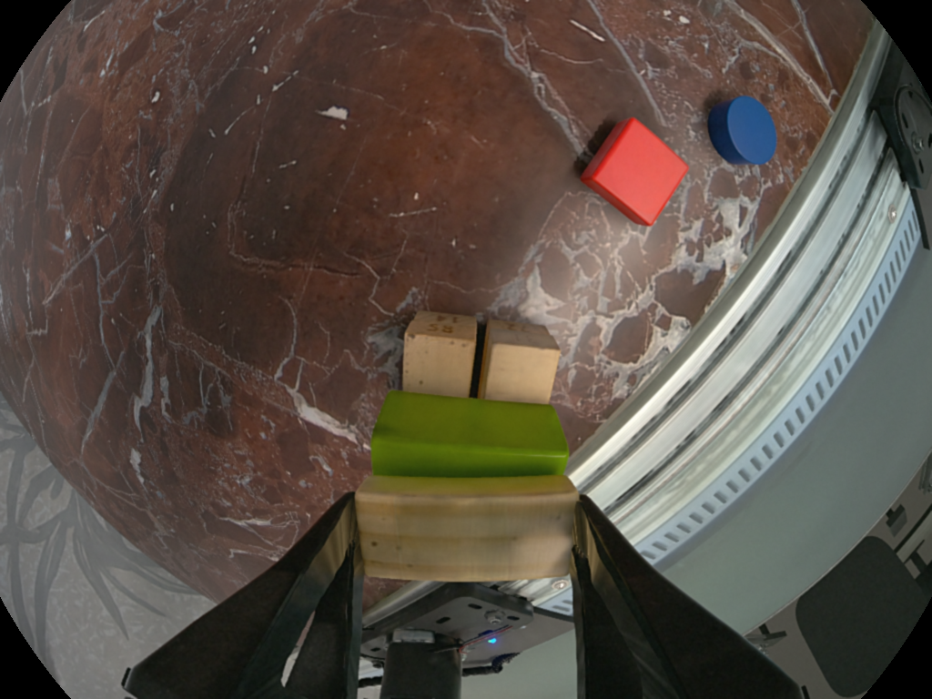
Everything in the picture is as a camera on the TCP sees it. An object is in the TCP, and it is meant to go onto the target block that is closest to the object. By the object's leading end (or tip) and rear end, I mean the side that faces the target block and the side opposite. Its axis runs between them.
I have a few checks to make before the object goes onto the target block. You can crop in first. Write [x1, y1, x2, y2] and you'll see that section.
[340, 270, 690, 620]
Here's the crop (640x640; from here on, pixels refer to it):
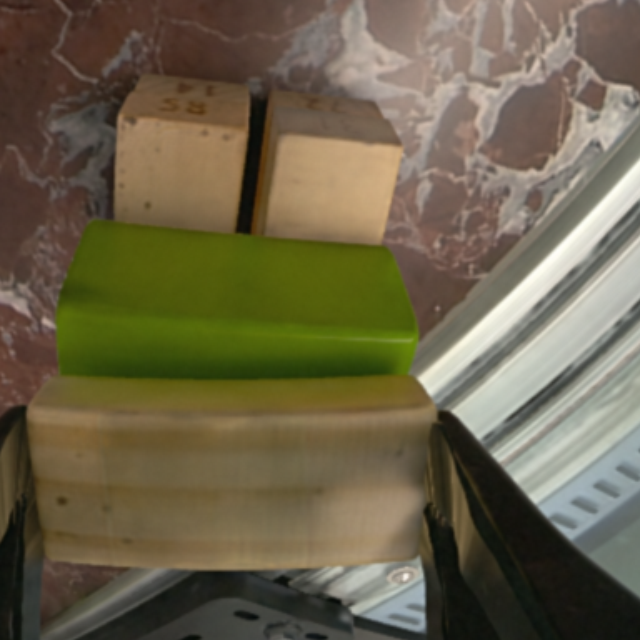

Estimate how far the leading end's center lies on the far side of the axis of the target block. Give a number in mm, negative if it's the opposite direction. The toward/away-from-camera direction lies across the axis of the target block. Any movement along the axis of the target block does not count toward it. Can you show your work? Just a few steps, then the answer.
Leading end at (233, 455), target block at (231, 391)
Gap along the axis ≈ 9.0 mm
Pushed straight on, it lands at (234, 417)
Its miss has a component of 26.1 px away from the camera
Scale that way ≈ 3.96 px/mm
Offset = 26.1 / 3.96 = 6.6 mm
Answer: 6.6

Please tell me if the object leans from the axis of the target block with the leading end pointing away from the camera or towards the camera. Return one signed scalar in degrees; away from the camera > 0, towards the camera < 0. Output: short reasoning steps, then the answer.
Leading end at (233, 455)
10 mm back along its center line: (232, 485)
If it were straight, that would be at (231, 502)
The difference has a component of 13.7 px towards the camera
At about 3.74 px/mm, that's 13.7 / 3.74 = 3.7 mm
Its rear end leans asin(3.7 / 10) = 22° that way, so its leading end points away from the camera
Answer: 22

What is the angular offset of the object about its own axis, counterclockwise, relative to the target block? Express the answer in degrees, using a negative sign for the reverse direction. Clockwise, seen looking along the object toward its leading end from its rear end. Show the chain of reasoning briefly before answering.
Across its leading end, its midline runs from (56, 448) to (411, 448)
Matched to the target block, that would run from (56, 431) to (408, 465)
So it's rolled about 7° counterclockwise
Answer: 7

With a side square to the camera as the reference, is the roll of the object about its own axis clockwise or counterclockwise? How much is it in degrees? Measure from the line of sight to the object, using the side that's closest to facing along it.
counterclockwise, 2°

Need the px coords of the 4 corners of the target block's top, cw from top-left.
(51, 303), (424, 336), (383, 454), (61, 427)

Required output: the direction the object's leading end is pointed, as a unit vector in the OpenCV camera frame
[0.02, -0.03, 1.00]

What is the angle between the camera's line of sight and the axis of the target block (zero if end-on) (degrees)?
44°
